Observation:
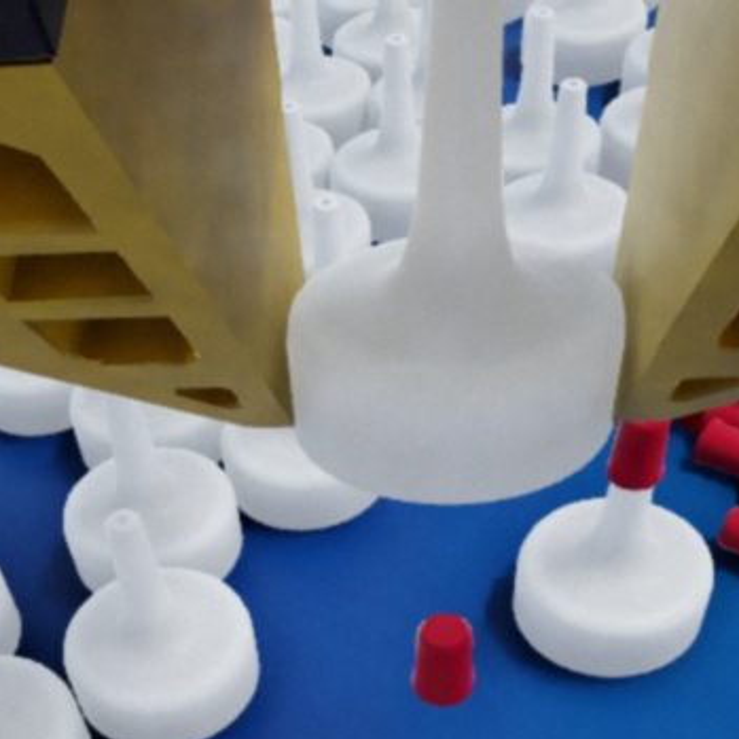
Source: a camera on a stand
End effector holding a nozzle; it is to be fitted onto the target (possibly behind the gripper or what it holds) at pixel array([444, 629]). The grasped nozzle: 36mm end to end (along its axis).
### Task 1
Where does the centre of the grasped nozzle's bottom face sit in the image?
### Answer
(450,412)

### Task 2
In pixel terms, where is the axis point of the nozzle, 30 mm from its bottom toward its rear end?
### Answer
(464,67)

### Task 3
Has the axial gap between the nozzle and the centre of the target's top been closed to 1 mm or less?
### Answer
no

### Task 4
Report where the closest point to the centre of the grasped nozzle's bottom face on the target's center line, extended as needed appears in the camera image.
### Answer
(451,403)

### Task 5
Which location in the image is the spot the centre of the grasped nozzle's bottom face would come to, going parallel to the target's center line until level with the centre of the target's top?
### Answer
(443,638)

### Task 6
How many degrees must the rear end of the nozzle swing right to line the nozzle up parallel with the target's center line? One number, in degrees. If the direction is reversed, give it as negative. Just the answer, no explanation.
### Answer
0

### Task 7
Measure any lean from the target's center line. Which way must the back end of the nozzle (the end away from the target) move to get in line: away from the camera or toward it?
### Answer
Toward it

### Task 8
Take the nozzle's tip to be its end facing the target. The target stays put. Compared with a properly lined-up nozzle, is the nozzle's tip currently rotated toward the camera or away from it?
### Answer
The tip is rotated 8° toward the camera.

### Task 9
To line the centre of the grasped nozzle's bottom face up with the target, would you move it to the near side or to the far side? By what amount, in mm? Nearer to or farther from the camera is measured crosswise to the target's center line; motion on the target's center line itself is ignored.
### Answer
far side, 1.5 mm
